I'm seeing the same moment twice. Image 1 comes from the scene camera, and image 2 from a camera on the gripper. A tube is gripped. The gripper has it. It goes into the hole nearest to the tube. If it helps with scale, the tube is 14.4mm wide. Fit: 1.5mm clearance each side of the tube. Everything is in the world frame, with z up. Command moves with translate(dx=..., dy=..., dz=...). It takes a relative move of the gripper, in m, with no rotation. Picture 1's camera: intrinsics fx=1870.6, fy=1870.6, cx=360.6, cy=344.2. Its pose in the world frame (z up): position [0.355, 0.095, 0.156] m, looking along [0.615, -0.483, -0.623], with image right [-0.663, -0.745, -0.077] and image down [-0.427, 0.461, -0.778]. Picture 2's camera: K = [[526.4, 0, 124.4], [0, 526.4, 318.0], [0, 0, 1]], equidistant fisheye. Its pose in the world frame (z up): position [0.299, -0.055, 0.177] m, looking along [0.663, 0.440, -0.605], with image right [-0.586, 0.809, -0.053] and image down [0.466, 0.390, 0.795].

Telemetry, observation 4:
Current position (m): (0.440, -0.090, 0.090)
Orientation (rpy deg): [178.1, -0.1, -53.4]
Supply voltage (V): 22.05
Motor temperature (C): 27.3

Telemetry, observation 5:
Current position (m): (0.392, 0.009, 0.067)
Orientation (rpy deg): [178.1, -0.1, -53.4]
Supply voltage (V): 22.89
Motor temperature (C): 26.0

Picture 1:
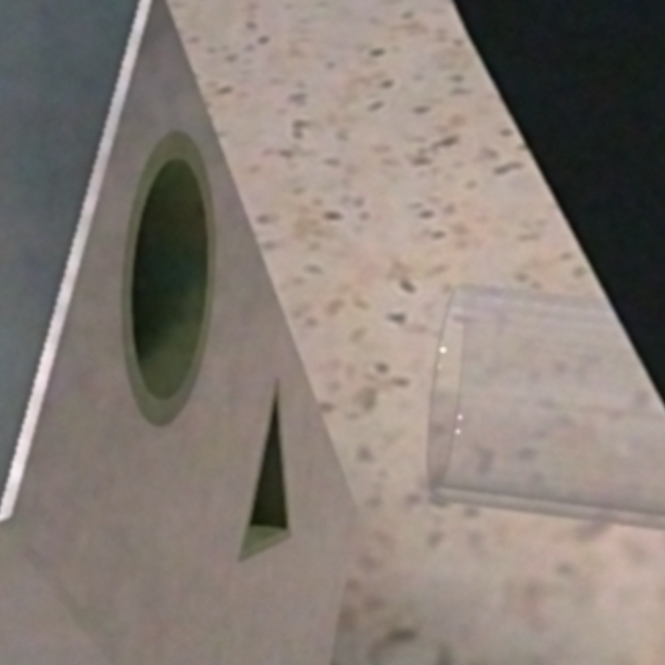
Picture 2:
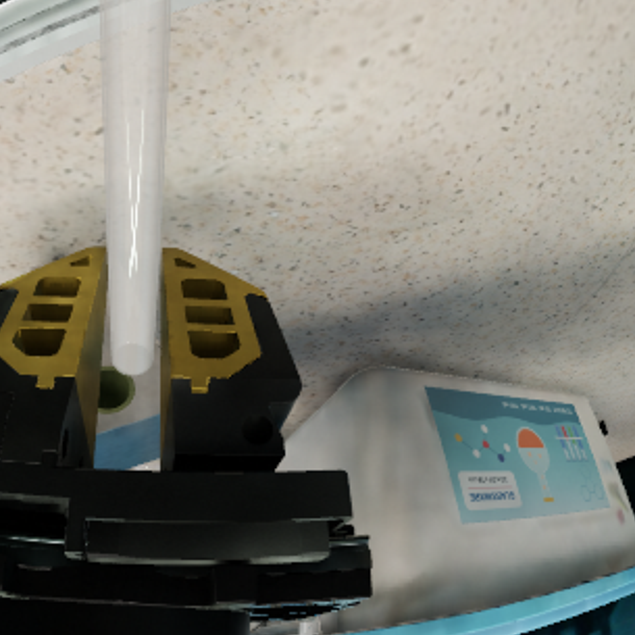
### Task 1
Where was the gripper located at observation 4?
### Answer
(0.440, -0.090, 0.090)
